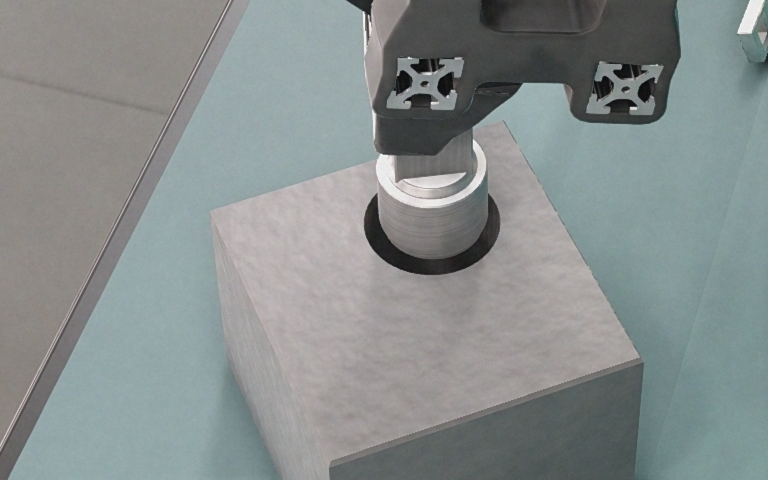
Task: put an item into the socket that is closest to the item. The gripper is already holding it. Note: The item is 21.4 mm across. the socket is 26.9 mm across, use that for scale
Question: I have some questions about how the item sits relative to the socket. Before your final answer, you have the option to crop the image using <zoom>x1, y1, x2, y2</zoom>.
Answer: <zoom>280, 60, 570, 350</zoom>
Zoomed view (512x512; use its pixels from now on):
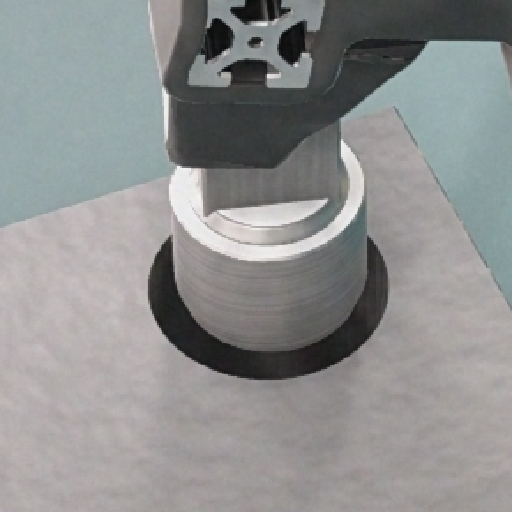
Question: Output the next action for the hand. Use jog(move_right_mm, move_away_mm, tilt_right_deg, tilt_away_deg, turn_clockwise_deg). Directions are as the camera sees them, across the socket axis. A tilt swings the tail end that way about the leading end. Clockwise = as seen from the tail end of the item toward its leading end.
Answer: jog(-0.4, 0.3, 1, -1, 0)
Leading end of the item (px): [271, 286]
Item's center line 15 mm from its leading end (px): [268, 195]
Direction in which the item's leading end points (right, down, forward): [0.04, 0.65, 0.76]
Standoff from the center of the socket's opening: 0.3 mm
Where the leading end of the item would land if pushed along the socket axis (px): [271, 288]
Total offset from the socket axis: 0.4 mm
